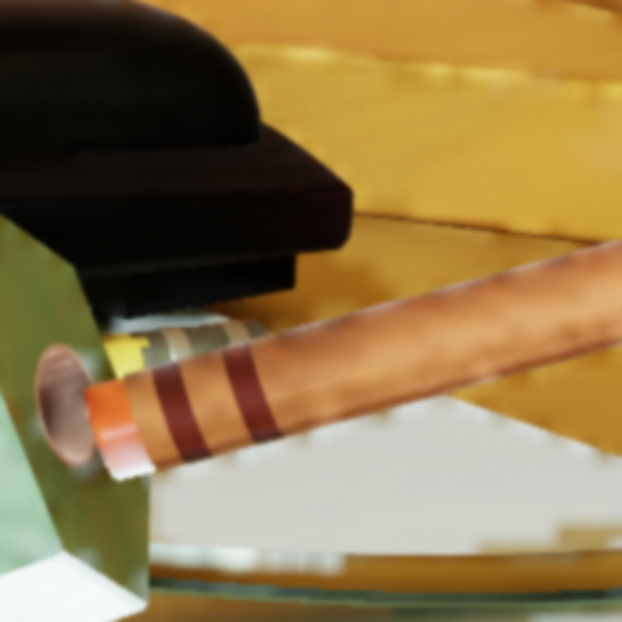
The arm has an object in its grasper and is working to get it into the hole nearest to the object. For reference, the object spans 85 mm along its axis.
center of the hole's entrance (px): (68, 405)
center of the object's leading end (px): (95, 435)
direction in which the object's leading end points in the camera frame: [-0.96, 0.26, -0.01]
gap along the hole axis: 2 mm
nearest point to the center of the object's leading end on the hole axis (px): (94, 396)
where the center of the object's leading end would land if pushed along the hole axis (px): (69, 445)

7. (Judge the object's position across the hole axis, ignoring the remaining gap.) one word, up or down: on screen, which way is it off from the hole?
down

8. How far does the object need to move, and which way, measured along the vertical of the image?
3 mm toward the top

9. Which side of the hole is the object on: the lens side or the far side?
the lens side

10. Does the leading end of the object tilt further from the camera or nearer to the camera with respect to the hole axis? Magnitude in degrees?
15° nearer

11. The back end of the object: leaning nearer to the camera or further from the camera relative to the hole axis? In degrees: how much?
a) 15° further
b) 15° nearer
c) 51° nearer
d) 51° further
a
